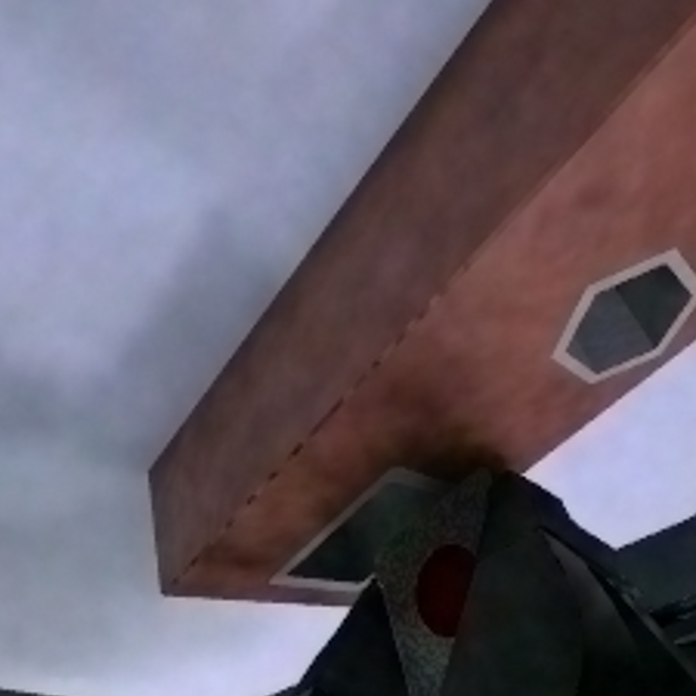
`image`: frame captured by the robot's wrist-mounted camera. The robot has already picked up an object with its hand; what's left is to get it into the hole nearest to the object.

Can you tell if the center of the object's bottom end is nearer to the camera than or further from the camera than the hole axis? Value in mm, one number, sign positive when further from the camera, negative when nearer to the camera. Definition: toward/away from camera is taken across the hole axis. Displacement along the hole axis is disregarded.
-1.6
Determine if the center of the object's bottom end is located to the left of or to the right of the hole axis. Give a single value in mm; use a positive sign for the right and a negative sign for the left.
+18.8
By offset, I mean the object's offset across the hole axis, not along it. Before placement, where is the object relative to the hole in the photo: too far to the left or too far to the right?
It's too far to the right.
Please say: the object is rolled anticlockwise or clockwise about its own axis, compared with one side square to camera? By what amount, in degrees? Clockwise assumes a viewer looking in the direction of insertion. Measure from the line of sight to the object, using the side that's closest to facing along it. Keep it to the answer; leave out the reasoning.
33° anticlockwise
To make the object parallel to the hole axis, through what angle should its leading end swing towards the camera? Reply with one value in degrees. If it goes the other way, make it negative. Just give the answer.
-2
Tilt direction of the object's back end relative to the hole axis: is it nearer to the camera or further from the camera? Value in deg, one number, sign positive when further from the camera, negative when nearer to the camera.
+2
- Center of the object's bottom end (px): (453, 517)
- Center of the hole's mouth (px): (373, 539)
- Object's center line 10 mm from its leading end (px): (468, 555)
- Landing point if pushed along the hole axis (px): (450, 509)
